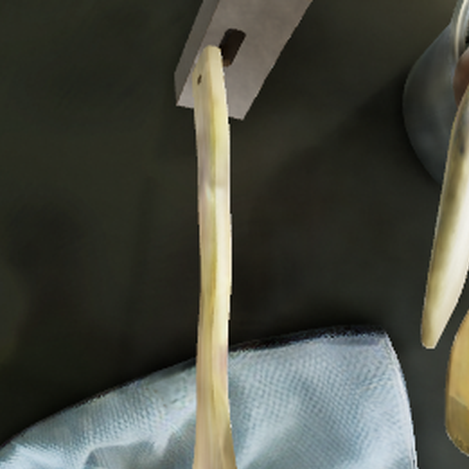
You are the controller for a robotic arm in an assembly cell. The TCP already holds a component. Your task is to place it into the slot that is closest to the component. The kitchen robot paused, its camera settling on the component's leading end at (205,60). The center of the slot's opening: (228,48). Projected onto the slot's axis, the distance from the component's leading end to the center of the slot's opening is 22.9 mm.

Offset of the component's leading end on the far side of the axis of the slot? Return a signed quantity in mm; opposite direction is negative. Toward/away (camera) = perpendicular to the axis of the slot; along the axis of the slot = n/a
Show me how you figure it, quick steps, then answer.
Leading end at (205,60), slot at (228,48)
Gap along the axis ≈ 22.9 mm
Pushed straight in, it lands at (203,40)
Its miss has a component of 10.2 px nearer to the camera
Scale that way ≈ 1.48 px/mm
Offset = 10.2 / 1.48 = 6.9 mm
Answer: -6.9
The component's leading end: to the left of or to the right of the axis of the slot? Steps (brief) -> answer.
Leading end at (205,60), slot at (228,48)
Gap along the axis ≈ 22.9 mm
Pushed straight in, it lands at (203,40)
Its miss has a component of 23.9 px to the left
Scale that way ≈ 2.02 px/mm
Offset = 23.9 / 2.02 = 11.8 mm
Answer: left
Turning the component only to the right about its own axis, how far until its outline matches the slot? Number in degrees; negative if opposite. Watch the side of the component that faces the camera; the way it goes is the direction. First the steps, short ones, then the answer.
Across its leading end, its midline runs from (198,58) to (212,61)
Matched to the slot, that would run from (198,58) to (212,61)
So it's rolled about 0°
Answer: 0
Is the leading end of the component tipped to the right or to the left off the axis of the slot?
right
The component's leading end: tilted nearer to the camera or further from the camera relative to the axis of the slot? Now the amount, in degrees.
9° nearer
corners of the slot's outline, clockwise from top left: (227,26), (247,32), (229,68), (210,64)
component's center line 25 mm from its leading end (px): (207,91)
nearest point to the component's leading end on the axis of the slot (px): (232,68)
